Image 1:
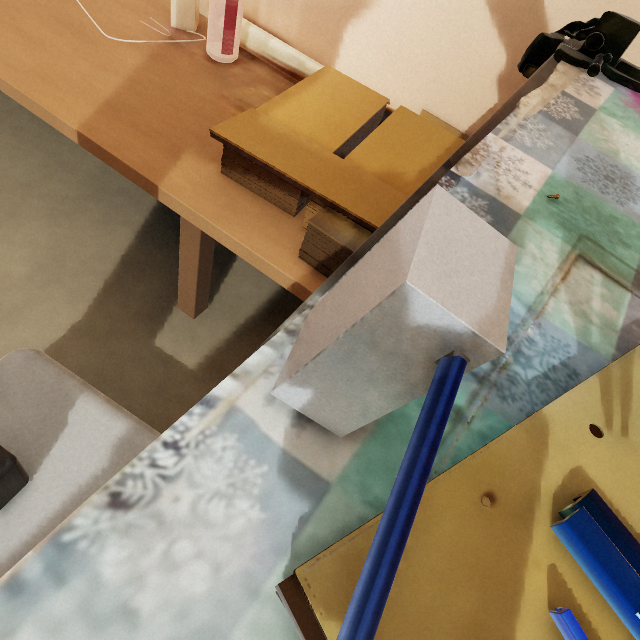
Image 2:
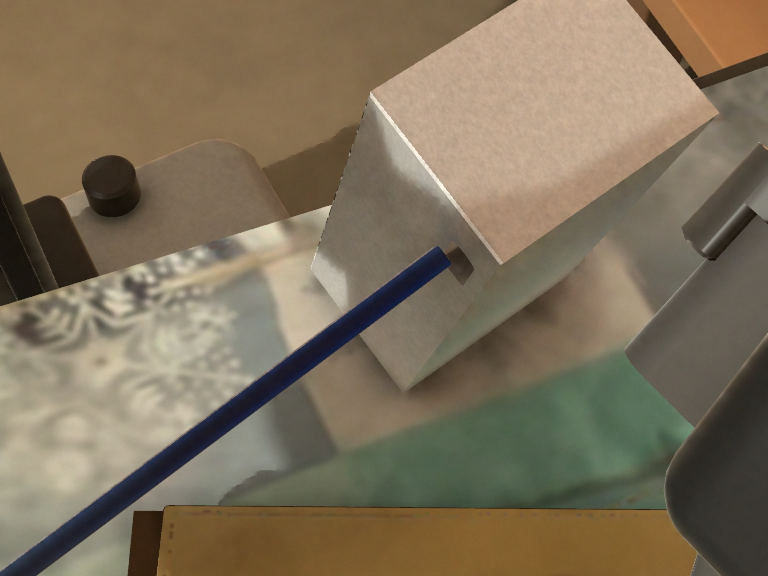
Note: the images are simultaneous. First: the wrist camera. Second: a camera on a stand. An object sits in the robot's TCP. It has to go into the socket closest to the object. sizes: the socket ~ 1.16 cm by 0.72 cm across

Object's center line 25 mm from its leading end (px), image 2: [337, 334]
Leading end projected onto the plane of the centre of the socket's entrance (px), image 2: [454, 247]
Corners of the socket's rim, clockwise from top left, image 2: [452, 238], [475, 268], [462, 286], [440, 258]
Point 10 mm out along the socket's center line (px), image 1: [447, 384]
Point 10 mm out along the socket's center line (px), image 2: [417, 290]
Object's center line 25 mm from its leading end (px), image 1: [430, 427]
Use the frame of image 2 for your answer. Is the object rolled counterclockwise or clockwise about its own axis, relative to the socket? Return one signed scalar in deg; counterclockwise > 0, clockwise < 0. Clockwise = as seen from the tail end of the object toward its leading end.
-11
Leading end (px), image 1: [453, 360]
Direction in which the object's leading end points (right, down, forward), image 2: [0.80, -0.60, 0.09]
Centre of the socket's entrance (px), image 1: [452, 361]
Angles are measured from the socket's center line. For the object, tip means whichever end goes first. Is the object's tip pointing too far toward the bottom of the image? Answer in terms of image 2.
No
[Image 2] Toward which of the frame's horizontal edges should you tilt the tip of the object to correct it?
Toward the bottom edge
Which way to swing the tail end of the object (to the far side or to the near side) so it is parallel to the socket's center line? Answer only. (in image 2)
Near side
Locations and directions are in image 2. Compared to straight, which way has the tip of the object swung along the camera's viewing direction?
Toward the camera
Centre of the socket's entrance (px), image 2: [457, 263]
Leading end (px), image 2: [442, 255]
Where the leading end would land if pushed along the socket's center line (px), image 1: [455, 353]
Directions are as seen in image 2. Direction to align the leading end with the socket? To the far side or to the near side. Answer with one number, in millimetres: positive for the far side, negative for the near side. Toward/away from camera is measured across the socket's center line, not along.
3.5
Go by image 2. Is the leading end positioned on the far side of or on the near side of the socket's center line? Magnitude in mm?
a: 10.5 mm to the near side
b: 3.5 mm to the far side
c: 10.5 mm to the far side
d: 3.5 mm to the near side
d
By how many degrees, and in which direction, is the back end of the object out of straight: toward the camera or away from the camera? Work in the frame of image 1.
11°, away from the camera
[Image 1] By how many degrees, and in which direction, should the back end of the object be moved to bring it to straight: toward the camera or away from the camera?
11°, toward the camera
